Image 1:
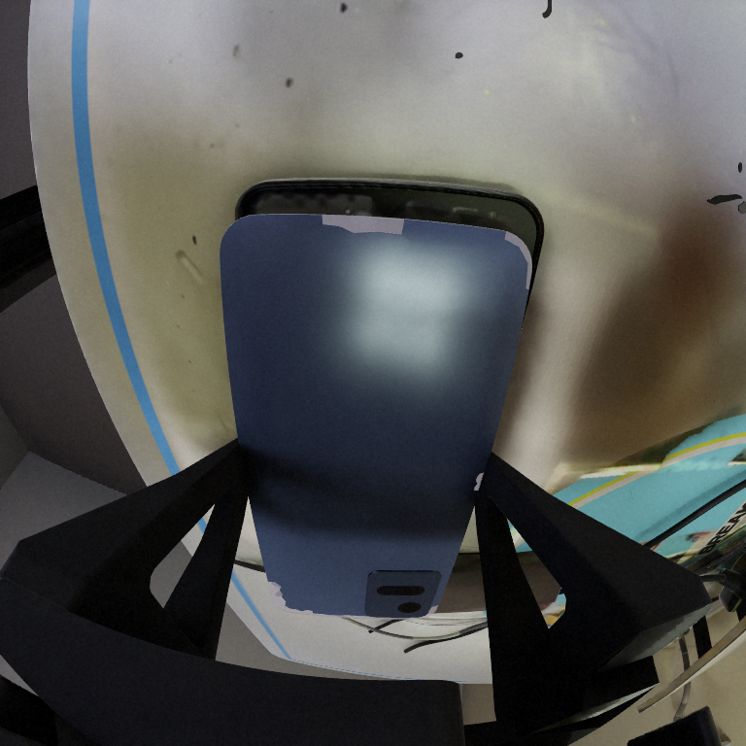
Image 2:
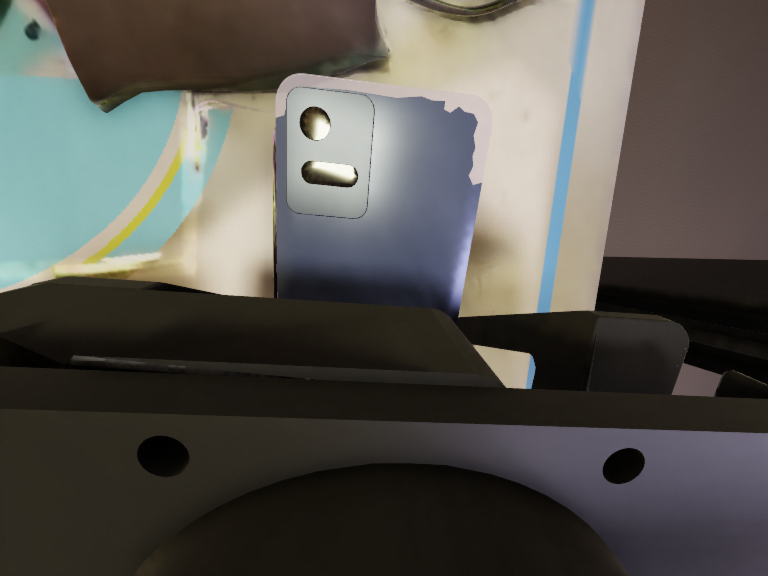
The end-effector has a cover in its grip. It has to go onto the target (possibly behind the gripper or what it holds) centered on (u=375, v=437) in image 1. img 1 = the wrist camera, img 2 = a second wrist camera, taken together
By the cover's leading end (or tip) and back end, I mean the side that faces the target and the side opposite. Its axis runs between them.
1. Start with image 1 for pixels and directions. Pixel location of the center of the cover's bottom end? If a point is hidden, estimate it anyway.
(362, 493)

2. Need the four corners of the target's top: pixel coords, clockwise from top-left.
(228, 182), (551, 199), (449, 555), (297, 535)

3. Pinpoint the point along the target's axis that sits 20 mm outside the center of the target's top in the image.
(366, 483)

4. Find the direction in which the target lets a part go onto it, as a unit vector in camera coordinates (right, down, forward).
[0.15, -0.59, 0.79]

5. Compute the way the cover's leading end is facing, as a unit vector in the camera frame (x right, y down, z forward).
[0.00, -0.44, 0.90]

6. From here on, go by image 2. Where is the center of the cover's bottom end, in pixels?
(369, 317)

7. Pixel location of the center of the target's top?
(359, 307)

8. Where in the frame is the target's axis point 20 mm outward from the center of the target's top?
(365, 316)

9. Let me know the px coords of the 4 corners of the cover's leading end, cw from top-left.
(276, 82), (494, 109), (430, 471), (279, 467)

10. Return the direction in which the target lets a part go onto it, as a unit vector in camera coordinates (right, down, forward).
[-0.20, -0.12, 0.97]

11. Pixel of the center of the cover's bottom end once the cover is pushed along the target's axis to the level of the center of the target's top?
(361, 306)

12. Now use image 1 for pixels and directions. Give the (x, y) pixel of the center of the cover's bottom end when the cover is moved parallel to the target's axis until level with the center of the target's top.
(373, 438)

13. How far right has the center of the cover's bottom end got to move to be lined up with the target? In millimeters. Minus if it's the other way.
0.8

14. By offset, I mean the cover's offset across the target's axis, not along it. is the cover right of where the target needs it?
no

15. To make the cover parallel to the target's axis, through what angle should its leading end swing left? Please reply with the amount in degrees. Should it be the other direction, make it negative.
-7

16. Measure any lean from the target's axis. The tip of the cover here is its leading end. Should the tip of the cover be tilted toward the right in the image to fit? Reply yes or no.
yes

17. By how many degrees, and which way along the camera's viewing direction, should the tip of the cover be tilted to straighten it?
12° toward the camera

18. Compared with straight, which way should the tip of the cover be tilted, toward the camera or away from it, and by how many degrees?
Toward the camera, 12°

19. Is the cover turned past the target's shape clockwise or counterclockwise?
clockwise

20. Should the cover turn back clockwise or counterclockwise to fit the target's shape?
counterclockwise

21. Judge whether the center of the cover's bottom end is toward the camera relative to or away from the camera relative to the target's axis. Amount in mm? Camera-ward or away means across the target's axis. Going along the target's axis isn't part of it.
Away, 0.5 mm
